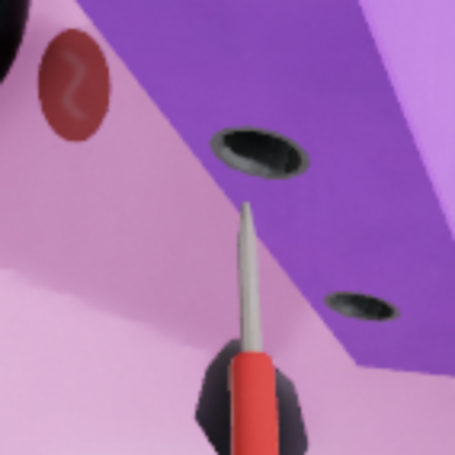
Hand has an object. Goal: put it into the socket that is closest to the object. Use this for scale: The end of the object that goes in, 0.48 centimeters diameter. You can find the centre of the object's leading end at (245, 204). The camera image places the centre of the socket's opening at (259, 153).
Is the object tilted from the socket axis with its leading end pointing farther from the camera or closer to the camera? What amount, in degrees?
16° farther
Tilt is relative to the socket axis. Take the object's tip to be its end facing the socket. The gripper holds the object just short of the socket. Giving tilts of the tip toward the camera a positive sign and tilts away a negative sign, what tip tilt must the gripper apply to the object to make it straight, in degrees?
+16°
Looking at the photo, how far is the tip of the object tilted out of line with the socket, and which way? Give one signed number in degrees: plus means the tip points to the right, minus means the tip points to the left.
-13°
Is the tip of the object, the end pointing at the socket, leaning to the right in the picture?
No
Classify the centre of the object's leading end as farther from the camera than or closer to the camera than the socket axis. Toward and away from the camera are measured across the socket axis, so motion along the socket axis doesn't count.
farther
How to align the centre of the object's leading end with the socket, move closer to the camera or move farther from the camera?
closer
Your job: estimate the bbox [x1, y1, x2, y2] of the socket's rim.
[218, 131, 301, 175]
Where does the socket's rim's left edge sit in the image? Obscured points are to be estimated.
(217, 143)
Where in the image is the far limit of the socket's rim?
(254, 172)
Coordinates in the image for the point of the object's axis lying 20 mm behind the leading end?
(251, 345)
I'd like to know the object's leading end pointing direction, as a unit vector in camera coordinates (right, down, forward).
[0.02, -0.82, 0.57]
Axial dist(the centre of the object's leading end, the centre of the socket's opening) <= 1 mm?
no
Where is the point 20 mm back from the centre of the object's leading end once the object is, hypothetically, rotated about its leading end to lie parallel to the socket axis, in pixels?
(206, 358)
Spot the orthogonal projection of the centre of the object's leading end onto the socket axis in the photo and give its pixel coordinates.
(249, 194)
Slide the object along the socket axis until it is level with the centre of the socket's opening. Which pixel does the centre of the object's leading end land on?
(255, 165)
